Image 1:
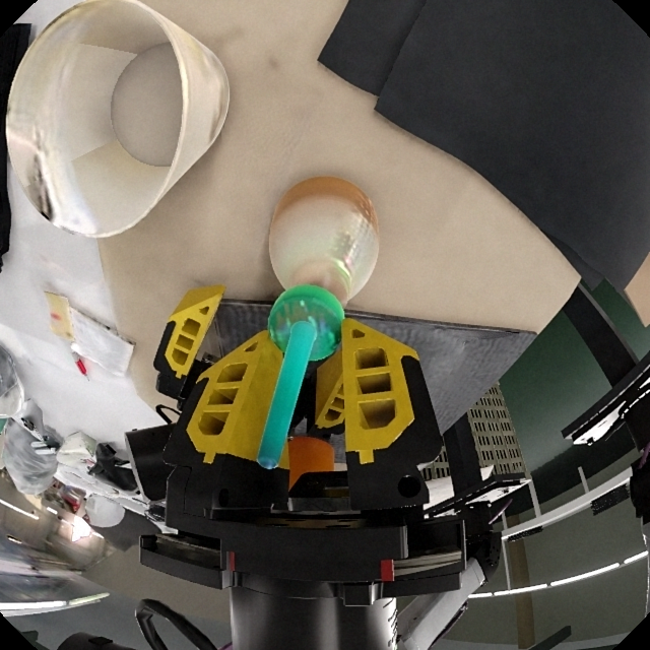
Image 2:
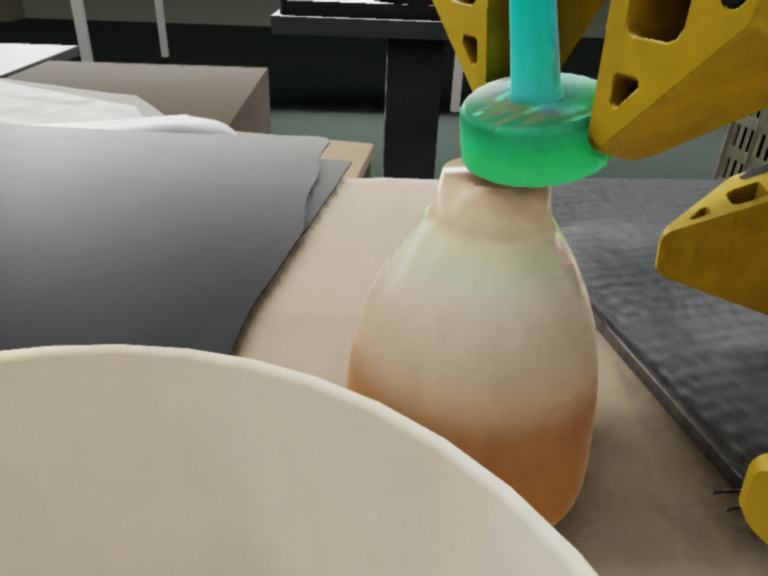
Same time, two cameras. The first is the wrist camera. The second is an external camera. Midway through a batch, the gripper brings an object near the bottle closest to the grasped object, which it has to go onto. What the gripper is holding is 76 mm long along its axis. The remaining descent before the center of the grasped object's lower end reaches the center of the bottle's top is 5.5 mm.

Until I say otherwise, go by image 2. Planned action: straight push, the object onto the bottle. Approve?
Not yet. Swing the object's tail end 8° right and 11° away from the camera, pivoting on its leading end. Move the object 7.9 mm left. Then push it straight on.
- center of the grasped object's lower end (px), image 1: (308, 317)
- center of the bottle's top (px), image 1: (320, 298)
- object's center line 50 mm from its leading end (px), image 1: (283, 396)
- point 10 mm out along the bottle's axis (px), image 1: (319, 313)
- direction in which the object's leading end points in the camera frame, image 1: [0.11, -0.50, 0.86]
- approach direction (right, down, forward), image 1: [0.02, -0.68, 0.74]
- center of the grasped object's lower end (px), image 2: (535, 153)
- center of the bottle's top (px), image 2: (495, 172)
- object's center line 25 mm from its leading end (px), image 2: (536, 34)
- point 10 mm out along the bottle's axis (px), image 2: (501, 127)
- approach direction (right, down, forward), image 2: [-0.04, 0.87, 0.48]
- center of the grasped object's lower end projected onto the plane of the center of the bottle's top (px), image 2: (531, 177)
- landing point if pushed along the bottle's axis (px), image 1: (309, 309)
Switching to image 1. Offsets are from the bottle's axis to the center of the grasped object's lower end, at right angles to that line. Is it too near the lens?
No
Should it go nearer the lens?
Yes
